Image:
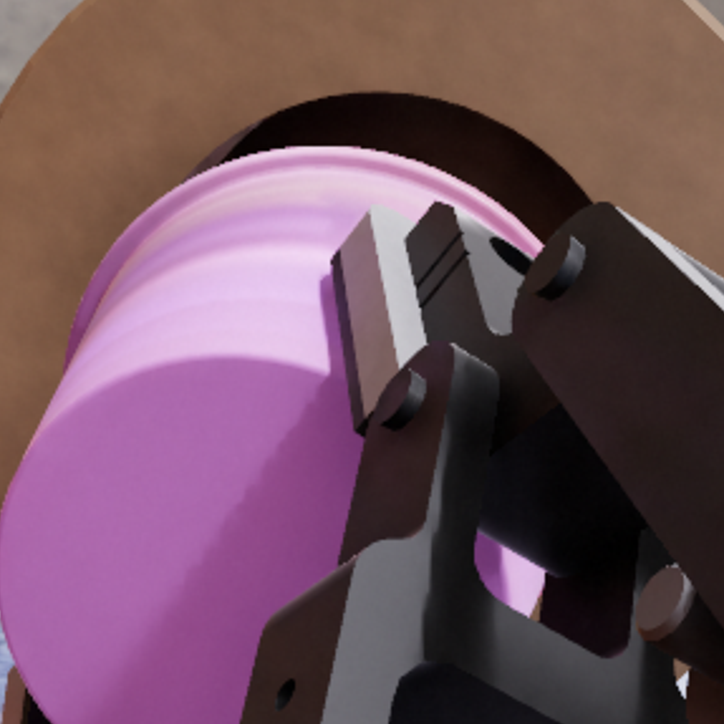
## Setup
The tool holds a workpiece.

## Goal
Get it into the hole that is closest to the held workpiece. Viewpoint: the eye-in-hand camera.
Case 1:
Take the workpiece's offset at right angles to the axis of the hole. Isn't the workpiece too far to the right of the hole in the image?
No

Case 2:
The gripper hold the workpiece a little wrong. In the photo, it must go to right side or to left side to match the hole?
Right side

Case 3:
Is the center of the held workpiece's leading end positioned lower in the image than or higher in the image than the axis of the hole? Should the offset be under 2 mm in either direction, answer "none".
lower

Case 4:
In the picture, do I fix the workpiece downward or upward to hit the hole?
Fix it upward in the picture.

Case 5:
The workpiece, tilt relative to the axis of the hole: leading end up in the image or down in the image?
up

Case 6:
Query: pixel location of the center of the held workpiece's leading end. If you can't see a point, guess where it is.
(332, 415)

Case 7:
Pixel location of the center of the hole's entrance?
(375, 355)

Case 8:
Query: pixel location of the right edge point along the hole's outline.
(640, 365)

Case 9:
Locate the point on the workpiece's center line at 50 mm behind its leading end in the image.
(253, 586)

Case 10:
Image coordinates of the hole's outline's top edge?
(380, 91)

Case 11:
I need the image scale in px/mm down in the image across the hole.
7.4

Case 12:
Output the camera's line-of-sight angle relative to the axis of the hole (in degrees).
14°

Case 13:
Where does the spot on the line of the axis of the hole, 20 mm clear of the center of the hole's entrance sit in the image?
(357, 388)

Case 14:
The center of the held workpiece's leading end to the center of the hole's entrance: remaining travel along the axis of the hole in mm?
Can't tell exactly from nearly end-on: about 15 to 41 mm. A look from the side would settle it.

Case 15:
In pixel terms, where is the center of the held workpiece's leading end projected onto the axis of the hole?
(357, 388)

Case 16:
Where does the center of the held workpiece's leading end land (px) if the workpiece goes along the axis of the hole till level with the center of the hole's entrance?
(352, 380)

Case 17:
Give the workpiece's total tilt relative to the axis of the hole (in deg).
6°
